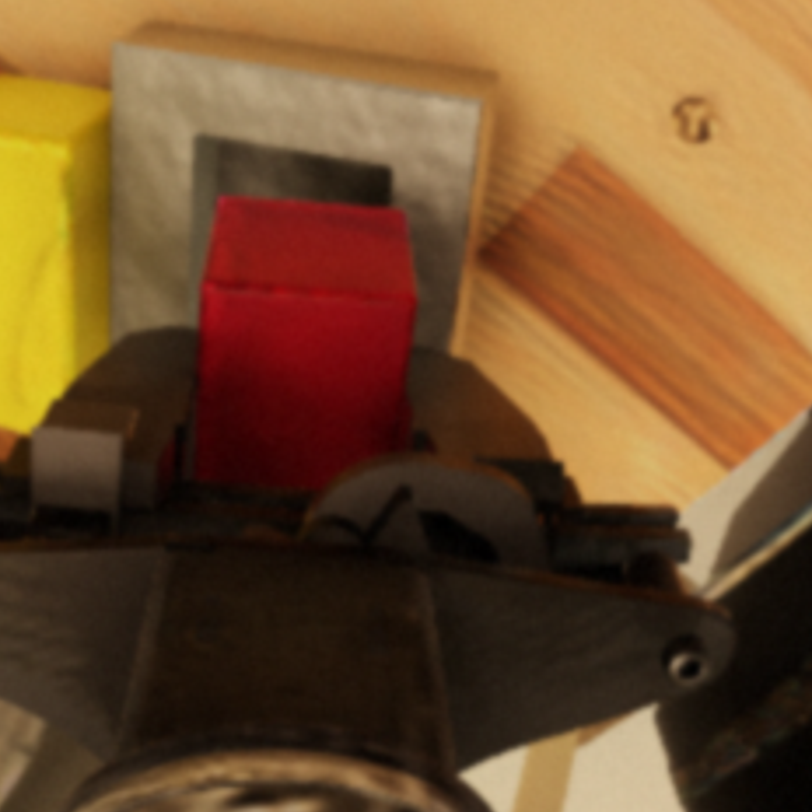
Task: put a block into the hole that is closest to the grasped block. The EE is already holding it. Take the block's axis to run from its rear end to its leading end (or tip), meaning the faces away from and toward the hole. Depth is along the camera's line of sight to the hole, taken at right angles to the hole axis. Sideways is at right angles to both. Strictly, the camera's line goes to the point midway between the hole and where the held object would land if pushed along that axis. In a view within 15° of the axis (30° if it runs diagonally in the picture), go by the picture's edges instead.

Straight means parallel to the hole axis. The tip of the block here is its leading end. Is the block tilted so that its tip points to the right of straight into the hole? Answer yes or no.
no
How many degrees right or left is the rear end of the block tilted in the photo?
14° right.
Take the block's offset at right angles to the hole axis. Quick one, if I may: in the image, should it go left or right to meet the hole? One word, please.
left
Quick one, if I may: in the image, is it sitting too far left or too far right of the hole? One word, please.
right
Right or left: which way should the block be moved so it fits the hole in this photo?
left
